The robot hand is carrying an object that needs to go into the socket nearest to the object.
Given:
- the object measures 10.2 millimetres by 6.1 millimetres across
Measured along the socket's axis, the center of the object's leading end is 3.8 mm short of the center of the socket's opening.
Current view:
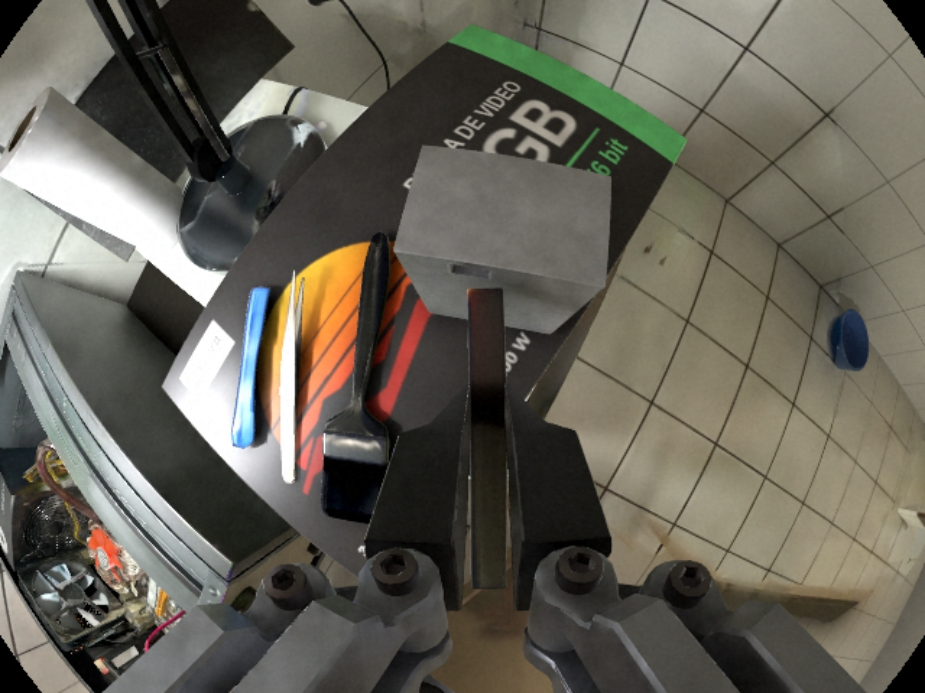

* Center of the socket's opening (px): [470, 271]
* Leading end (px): [485, 290]
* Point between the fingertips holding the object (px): [487, 388]
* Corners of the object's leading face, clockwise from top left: [466, 287], [503, 286], [502, 292], [467, 293]
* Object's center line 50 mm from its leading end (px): [488, 467]
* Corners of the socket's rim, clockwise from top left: [449, 263], [492, 270], [491, 279], [451, 272]
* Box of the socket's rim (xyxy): [449, 263, 492, 279]
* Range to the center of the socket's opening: 10.7 cm
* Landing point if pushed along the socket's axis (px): [487, 277]
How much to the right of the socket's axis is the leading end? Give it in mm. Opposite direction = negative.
4.9
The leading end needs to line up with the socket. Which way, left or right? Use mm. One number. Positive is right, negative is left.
-4.9
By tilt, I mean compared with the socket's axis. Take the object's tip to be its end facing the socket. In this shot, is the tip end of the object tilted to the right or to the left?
It's tilted to the left.
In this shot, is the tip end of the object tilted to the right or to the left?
It's tilted to the left.
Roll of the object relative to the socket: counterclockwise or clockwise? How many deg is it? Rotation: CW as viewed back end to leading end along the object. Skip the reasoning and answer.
Counterclockwise, 1°
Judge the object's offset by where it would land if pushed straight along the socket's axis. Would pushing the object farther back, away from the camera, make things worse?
Yes
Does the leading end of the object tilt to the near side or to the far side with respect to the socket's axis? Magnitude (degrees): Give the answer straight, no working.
0°
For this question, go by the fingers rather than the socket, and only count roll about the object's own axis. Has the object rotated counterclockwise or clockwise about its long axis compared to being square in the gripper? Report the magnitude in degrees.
Clockwise, 1°
